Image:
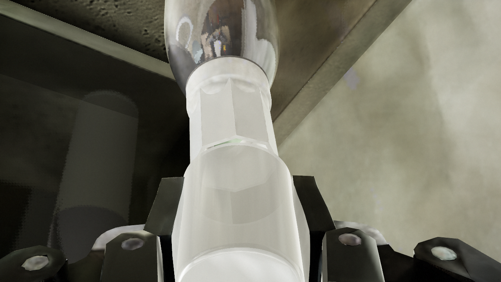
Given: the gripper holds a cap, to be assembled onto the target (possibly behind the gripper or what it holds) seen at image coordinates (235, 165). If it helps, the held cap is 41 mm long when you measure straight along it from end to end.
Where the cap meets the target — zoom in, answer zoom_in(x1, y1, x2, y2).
zoom_in(110, 22, 370, 282)
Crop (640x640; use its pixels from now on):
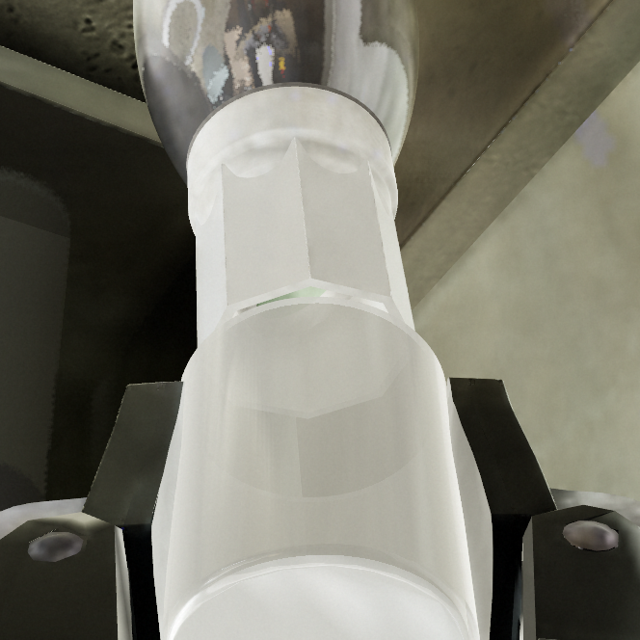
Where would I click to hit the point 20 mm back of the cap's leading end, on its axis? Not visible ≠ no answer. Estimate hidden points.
x=316, y=517
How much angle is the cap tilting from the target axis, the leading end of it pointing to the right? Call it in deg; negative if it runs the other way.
3
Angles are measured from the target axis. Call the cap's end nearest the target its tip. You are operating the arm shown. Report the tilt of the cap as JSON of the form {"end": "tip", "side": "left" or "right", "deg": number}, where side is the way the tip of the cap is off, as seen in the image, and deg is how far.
{"end": "tip", "side": "right", "deg": 3}
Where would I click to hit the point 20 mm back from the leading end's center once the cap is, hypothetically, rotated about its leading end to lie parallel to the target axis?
x=327, y=539
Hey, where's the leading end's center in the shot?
x=313, y=406
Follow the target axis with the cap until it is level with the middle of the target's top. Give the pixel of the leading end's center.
x=308, y=361
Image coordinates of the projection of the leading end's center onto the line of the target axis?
x=312, y=399
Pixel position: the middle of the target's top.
x=308, y=353
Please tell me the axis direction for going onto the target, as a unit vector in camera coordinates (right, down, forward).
[-0.10, -0.74, 0.67]
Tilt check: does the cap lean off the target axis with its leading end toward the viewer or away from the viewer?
away
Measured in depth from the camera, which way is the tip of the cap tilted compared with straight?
Away from the camera
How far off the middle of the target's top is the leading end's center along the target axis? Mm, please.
7.8 mm
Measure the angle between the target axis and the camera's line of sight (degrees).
51
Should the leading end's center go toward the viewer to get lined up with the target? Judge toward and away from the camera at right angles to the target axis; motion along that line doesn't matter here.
yes
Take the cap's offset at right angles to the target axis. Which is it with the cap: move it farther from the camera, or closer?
Move it closer to the camera, 1.7 mm.
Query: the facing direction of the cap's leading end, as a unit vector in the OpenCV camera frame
[-0.04, -0.57, 0.82]
